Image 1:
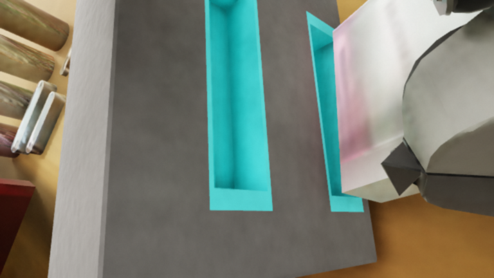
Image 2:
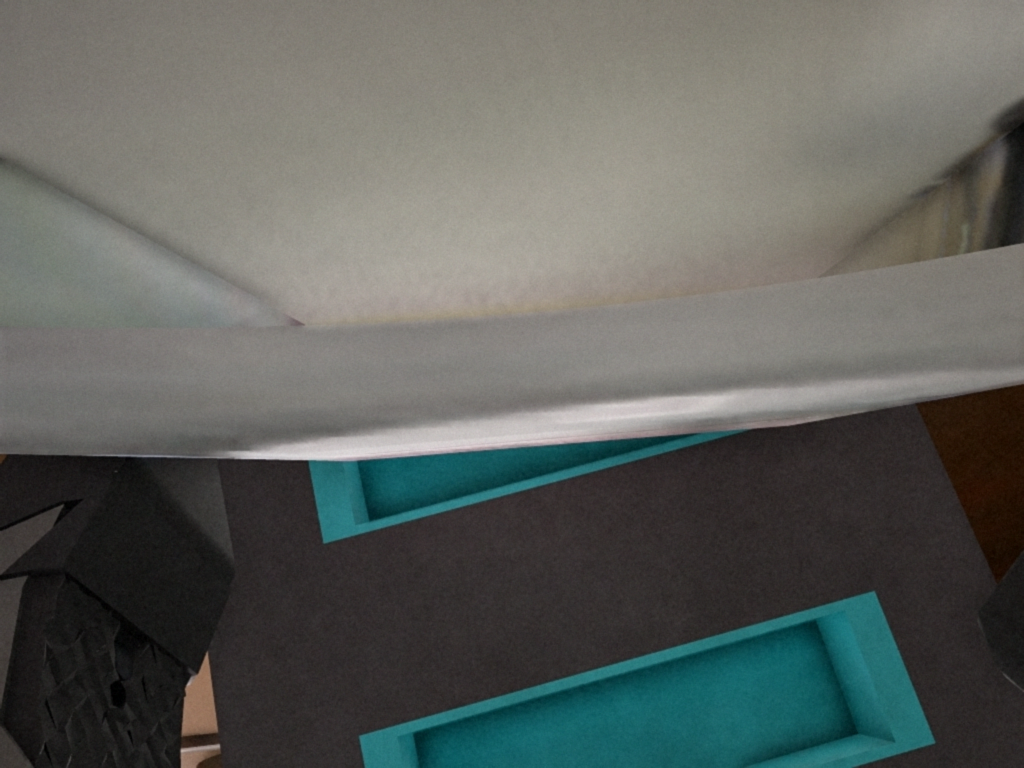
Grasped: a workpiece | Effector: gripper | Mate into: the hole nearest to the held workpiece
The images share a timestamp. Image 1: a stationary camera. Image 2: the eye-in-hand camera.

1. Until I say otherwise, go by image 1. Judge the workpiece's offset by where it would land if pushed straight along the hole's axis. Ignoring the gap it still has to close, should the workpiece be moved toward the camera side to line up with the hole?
Yes
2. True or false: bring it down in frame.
False
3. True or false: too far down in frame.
True
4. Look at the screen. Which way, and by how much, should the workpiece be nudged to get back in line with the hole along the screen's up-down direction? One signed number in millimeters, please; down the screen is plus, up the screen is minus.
-3.4 mm
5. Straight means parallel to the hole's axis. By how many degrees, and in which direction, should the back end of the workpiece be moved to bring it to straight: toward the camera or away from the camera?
10.0°, away from the camera
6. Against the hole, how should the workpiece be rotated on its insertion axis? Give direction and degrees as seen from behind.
Anticlockwise 10.7°
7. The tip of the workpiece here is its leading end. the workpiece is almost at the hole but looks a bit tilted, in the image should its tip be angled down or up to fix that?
its tip should be angled up.
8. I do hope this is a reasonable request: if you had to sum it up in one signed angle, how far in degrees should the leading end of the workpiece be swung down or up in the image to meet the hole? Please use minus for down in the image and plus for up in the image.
+8.5°
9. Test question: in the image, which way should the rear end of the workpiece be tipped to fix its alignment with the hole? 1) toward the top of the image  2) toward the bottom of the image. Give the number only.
2
